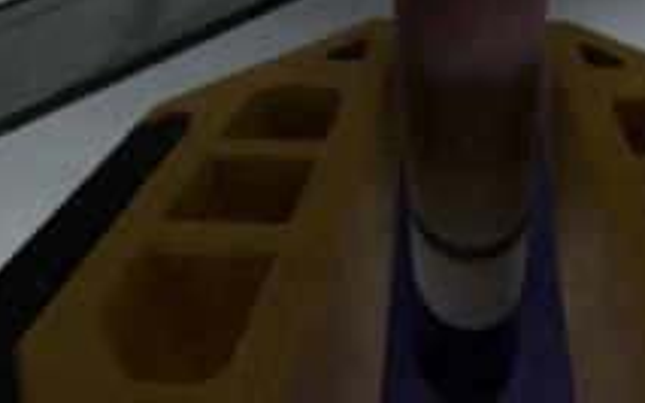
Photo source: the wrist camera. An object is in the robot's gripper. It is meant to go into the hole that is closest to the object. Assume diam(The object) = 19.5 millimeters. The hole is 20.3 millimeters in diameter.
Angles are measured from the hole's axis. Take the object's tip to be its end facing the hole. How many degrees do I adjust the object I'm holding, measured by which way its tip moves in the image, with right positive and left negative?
-4.4°
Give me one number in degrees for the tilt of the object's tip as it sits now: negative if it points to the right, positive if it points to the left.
-4.4°
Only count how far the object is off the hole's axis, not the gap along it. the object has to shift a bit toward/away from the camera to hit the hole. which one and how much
toward, 1.8 mm
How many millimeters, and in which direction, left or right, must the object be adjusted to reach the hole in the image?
1.2 mm, right
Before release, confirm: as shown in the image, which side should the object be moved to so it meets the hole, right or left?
Right
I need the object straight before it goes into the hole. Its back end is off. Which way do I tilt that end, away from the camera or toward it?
Away from the camera.
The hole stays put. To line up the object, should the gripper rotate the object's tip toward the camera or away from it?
Rotate the tip 2.2° toward the camera.
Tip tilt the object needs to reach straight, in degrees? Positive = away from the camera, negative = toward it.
-2.2°
